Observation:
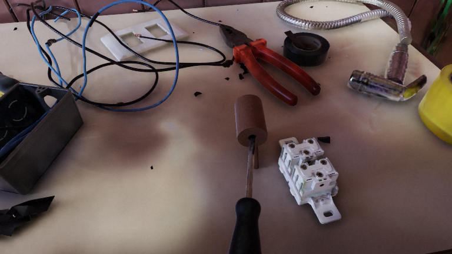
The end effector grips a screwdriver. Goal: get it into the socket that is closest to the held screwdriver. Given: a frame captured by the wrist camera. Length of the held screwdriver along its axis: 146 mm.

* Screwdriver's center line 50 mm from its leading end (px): (249, 186)
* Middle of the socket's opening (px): (252, 137)
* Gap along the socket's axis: 1 mm
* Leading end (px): (252, 138)
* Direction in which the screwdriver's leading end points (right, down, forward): [0.11, -0.69, 0.71]

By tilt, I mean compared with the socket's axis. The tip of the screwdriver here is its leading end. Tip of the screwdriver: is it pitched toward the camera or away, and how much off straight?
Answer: Away, 3°

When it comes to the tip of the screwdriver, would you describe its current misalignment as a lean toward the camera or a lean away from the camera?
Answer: Away
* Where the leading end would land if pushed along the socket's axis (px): (252, 137)

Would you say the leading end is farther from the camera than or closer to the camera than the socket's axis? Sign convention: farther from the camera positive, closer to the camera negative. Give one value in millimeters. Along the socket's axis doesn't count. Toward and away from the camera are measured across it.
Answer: 0

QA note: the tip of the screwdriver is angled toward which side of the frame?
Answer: Right

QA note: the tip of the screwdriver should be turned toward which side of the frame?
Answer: Left
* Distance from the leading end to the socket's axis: 0 mm
